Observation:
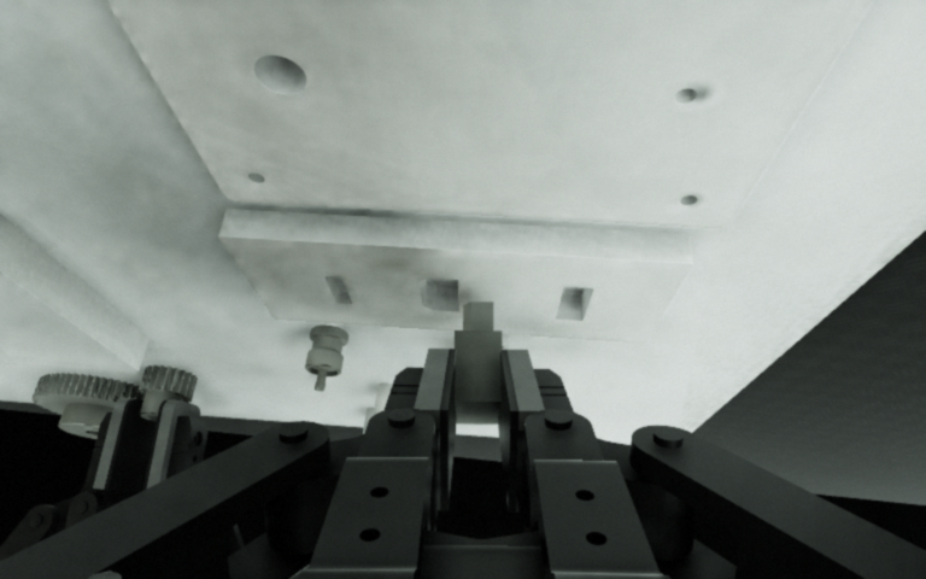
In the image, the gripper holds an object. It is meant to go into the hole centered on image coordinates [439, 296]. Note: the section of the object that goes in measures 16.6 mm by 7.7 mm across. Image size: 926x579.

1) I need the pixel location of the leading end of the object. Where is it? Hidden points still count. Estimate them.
(478, 315)
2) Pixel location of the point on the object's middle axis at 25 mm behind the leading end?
(477, 406)
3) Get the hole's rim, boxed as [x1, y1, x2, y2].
[419, 279, 459, 311]
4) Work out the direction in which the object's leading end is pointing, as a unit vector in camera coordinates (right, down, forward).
[0.02, -0.90, 0.44]
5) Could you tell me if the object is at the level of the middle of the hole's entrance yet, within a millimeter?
no
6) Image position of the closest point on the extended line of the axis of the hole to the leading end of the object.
(437, 318)
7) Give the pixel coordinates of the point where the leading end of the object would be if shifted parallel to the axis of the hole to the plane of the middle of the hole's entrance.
(480, 291)
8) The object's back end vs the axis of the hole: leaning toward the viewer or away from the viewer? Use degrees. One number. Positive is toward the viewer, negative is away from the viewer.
0
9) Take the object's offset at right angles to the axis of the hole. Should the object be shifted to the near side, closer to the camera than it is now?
No
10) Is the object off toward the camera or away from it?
toward
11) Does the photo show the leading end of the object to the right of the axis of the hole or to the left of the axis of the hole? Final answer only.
right
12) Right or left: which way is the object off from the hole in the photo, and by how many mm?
Right, 10.9 mm
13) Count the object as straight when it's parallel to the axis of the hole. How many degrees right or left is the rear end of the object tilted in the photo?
4° right.
